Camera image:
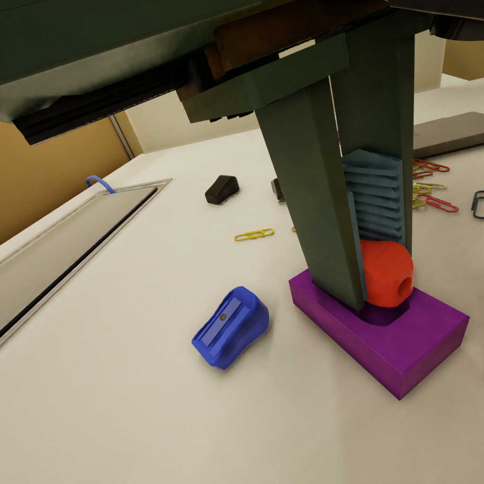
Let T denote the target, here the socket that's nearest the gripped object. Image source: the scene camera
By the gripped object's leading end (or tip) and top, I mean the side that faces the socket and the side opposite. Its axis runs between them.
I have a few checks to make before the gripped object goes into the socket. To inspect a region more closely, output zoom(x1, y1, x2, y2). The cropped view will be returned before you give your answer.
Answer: zoom(290, 200, 480, 390)
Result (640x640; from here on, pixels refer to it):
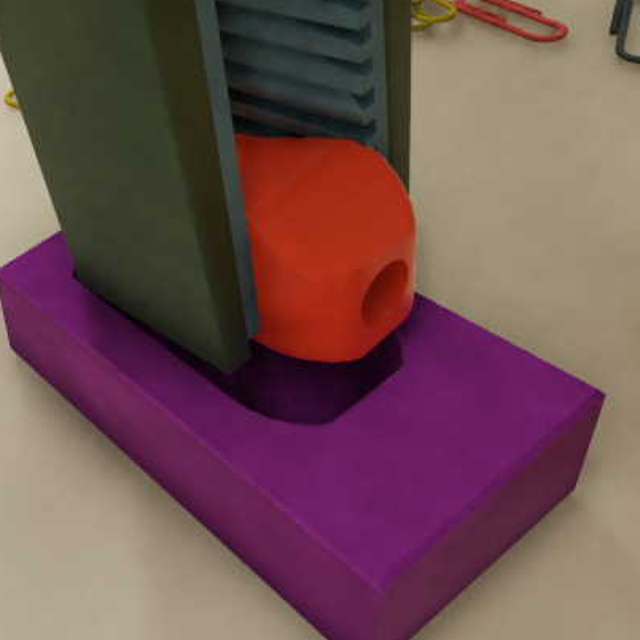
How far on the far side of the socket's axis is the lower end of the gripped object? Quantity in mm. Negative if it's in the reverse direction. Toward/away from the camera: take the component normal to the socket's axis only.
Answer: +4.5
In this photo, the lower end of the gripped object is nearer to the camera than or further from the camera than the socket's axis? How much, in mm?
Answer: 4.5 mm further
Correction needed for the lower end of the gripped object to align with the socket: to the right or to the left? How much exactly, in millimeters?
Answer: 2.2 mm left
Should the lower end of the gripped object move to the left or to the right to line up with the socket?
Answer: left
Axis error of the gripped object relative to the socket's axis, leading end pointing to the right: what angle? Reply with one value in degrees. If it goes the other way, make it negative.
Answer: +4
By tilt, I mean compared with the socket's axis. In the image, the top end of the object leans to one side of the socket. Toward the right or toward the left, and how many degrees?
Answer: Toward the left, 4°
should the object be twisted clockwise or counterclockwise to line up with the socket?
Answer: clockwise
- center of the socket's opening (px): [229, 304]
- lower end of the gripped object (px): [248, 268]
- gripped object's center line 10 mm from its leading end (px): [243, 208]
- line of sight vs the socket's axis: 44 degrees
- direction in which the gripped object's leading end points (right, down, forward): [0.31, 0.80, 0.51]
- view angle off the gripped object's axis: 46 degrees
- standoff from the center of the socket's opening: 2.0 mm
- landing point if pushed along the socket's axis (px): [249, 280]
